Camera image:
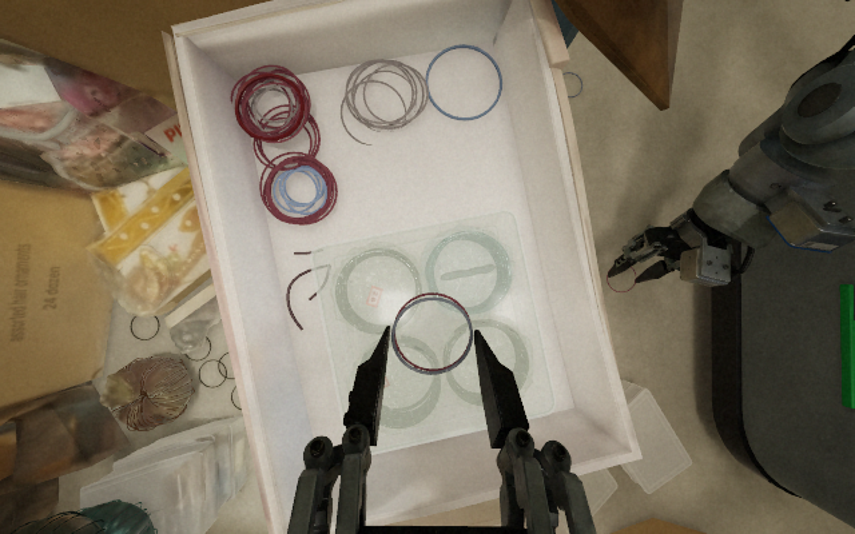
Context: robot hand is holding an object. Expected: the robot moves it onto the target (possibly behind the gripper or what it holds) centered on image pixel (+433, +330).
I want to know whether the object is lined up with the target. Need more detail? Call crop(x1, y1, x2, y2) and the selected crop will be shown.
crop(160, 64, 630, 534)
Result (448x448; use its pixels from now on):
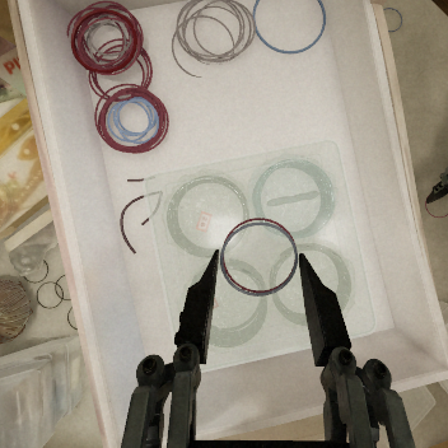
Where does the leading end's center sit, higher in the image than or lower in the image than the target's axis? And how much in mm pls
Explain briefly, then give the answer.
Leading end at [259, 259], target at [260, 254]
Gap along the axis ≈ 18.5 mm
Pushed straight on, it lands at [258, 253]
Its miss has a component of 0.6 px up in the image
Scale that way ≈ 1.41 px/mm
Offset = 0.6 / 1.41 = 0.4 mm
Final answer: 0.4 mm higher
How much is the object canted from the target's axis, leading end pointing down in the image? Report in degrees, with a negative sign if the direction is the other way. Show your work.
Leading end at [259, 259]
10 mm back along its center line: [260, 266]
If it were straight, that would be at [259, 263]
The difference has a component of 3.0 px down in the image
At about 1.67 px/mm, that's 3.0 / 1.67 = 1.8 mm
Its rear end leans asin(1.8 / 10) = 10° that way, so its leading end points up in the image
Final answer: -10
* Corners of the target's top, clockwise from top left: [139, 175], [338, 135], [381, 333], [178, 378]
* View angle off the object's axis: 23°
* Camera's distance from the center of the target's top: 18.8 cm
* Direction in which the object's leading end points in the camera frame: [-0.05, -0.15, 0.99]
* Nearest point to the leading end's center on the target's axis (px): [261, 260]
